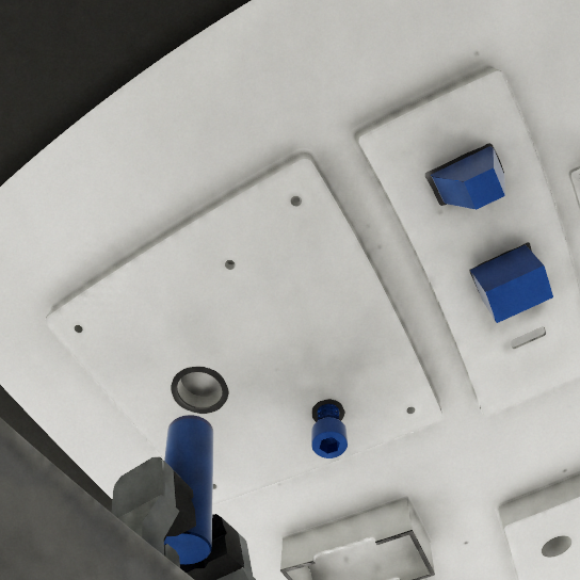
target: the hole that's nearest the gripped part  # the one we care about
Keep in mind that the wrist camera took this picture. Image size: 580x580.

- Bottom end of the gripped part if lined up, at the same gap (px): [190, 427]

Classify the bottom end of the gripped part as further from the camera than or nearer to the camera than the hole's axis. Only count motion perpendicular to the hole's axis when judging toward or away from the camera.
Further

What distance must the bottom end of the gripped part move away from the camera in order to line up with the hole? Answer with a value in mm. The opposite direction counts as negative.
-1.8
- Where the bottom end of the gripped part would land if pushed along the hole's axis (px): [199, 394]
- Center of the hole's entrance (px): [199, 391]
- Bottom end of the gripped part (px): [190, 431]
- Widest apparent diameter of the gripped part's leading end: 46 px
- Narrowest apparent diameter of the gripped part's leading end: 34 px
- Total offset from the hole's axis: 1.8 mm
